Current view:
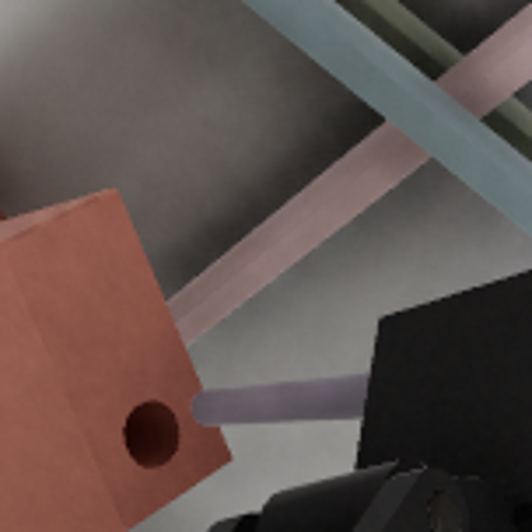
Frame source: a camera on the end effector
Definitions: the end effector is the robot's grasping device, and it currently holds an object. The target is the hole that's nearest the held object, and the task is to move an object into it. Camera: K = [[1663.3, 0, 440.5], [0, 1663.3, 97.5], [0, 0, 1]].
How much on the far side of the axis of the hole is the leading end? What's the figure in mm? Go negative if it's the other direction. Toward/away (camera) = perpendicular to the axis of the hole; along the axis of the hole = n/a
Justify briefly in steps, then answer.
Leading end at (199, 408), hole at (152, 434)
Gap along the axis ≈ 8.3 mm
Pushed straight in, it lands at (151, 414)
Its miss has a component of 0.6 px further from the camera
Scale that way ≈ 8.46 px/mm
Offset = 0.6 / 8.46 = 0.1 mm
So: 0.1
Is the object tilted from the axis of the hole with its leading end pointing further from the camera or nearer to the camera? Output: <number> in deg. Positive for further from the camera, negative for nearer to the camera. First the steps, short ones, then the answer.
Leading end at (199, 408)
20 mm back along its center line: (349, 396)
If it were straight, that would be at (330, 391)
The difference has a component of 19.1 px further from the camera
At about 8.65 px/mm, that's 19.1 / 8.65 = 2.2 mm
Its tail end leans asin(2.2 / 20) = 6° that way, so its leading end points nearer to the camera
So: -6
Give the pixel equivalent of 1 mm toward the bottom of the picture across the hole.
10.2
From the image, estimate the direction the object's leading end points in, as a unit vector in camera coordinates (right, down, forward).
[-0.76, 0.17, 0.63]
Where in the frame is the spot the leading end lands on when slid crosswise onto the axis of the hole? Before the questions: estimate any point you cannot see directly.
(200, 429)
